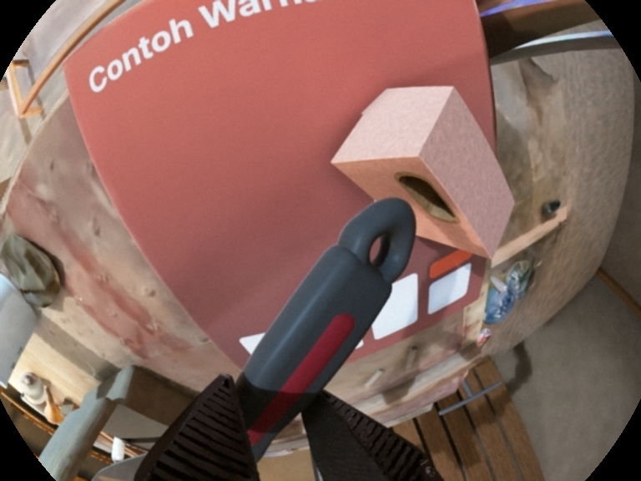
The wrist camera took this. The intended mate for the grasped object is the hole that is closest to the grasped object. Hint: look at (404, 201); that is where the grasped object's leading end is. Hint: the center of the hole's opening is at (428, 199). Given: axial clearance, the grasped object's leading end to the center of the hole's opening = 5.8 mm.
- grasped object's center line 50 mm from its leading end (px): (326, 321)
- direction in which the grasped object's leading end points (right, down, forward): [0.56, -0.82, 0.10]
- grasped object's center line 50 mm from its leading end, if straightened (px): (330, 321)
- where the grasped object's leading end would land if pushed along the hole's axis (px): (412, 188)

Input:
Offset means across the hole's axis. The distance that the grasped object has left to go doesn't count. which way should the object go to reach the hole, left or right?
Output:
right

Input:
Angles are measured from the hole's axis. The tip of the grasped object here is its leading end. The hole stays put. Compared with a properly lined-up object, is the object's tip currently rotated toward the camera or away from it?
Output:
The tip is rotated 5° away from the camera.

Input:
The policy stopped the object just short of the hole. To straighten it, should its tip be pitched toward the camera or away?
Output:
Its tip should be pitched toward the camera.
